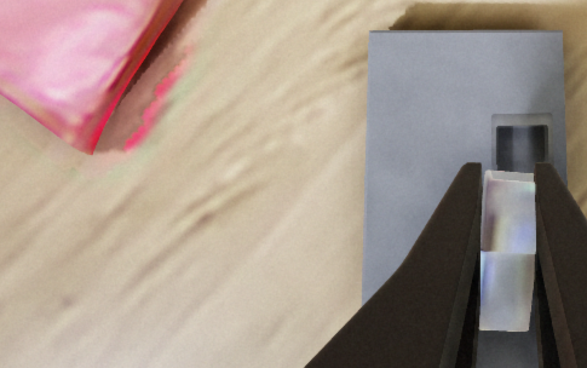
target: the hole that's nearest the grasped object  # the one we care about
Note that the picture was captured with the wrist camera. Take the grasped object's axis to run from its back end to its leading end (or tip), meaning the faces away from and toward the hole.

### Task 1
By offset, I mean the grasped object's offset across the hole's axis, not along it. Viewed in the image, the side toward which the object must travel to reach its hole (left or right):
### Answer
Right
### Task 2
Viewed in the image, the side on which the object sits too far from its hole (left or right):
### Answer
Left
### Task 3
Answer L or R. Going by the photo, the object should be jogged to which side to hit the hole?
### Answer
R
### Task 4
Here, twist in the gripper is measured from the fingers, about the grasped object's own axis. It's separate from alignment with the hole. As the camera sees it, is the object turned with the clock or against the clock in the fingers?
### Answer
with
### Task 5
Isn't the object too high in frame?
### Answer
No
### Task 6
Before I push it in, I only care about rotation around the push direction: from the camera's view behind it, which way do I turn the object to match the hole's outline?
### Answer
Counterclockwise
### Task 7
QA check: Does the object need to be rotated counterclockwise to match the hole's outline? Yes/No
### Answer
Yes
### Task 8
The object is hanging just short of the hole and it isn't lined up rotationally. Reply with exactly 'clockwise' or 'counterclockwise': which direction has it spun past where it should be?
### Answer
clockwise
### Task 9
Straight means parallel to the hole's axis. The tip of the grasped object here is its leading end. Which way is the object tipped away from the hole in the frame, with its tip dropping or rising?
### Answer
rising
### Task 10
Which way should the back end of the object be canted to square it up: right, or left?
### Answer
It should be canted left.
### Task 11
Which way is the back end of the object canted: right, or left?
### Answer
It's canted right.
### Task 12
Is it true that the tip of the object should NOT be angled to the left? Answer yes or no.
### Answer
yes
